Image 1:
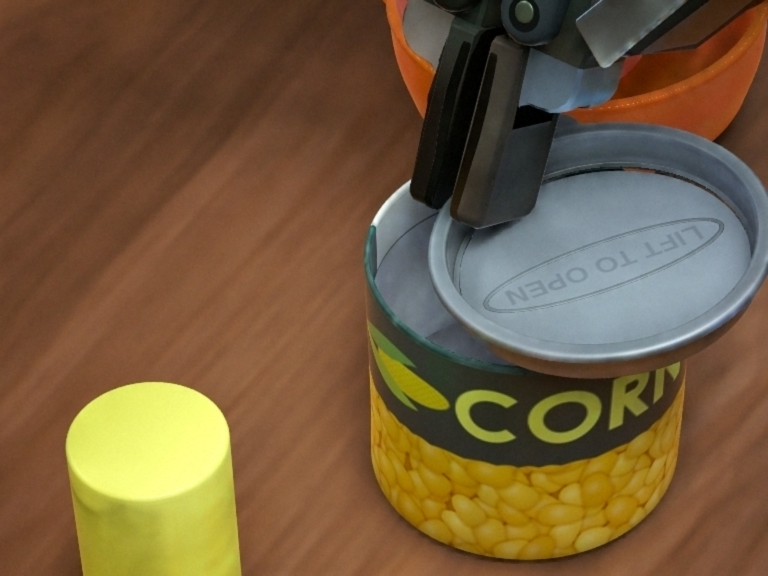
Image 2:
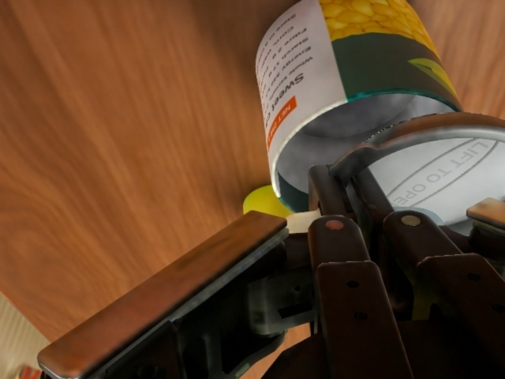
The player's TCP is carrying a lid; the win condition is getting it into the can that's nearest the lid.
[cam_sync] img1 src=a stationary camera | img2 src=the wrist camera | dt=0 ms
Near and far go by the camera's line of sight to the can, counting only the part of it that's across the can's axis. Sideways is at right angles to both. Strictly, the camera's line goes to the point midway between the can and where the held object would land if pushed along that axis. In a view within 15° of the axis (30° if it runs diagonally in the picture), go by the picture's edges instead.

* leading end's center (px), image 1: (604, 271)
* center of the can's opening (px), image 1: (528, 254)
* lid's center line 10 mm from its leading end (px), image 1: (600, 232)
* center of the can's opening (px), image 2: (372, 167)
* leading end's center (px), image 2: (431, 176)
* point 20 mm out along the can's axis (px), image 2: (387, 217)
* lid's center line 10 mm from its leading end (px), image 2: (437, 202)
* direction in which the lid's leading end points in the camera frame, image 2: [0.02, -0.81, 0.59]
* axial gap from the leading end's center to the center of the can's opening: 5.3 mm
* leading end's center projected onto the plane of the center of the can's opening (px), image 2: (427, 163)
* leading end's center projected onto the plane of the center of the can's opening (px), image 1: (603, 291)
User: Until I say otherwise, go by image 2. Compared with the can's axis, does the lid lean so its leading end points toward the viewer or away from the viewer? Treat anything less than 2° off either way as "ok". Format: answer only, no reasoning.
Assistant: ok
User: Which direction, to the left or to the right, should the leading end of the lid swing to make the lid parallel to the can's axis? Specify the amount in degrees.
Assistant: 6.7° left
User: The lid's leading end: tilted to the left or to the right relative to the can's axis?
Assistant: right
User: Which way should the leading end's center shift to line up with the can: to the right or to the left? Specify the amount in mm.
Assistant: 16.5 mm left
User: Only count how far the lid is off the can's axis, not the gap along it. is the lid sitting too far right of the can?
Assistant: yes
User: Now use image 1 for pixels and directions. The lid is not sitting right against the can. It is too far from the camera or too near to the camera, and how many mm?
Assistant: Too near to the camera, by 10.0 mm.
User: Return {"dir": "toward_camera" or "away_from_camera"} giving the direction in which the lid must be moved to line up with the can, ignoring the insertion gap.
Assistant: {"dir": "away_from_camera"}
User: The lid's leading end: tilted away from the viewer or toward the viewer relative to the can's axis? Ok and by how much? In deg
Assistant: 0.8° toward
